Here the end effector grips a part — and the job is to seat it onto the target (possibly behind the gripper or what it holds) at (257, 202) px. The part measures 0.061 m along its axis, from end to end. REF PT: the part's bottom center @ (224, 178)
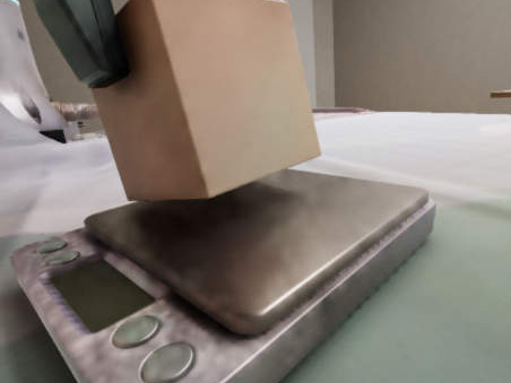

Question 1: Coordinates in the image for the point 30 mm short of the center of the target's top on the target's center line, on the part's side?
(250, 126)
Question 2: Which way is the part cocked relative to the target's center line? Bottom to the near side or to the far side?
near side
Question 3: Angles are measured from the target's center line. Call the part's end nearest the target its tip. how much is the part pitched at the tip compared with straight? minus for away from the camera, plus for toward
+7°
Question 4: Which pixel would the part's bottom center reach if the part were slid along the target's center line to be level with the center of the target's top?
(227, 197)
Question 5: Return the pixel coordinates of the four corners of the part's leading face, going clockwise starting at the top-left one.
(127, 201), (233, 167), (322, 155), (209, 199)
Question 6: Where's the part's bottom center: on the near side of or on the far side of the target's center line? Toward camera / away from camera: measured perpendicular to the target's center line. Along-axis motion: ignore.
far side
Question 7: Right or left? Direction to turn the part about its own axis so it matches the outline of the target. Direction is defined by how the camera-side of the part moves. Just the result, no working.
left
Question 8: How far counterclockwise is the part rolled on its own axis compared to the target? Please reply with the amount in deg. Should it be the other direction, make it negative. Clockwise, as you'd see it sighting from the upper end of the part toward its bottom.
+2
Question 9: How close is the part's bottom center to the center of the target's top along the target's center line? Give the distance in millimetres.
8.2 mm
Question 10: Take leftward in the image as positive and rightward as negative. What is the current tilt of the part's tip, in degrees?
-8°
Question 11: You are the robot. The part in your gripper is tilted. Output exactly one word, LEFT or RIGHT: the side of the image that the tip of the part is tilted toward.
RIGHT
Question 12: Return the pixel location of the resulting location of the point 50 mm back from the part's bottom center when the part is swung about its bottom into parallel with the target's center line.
(209, 50)
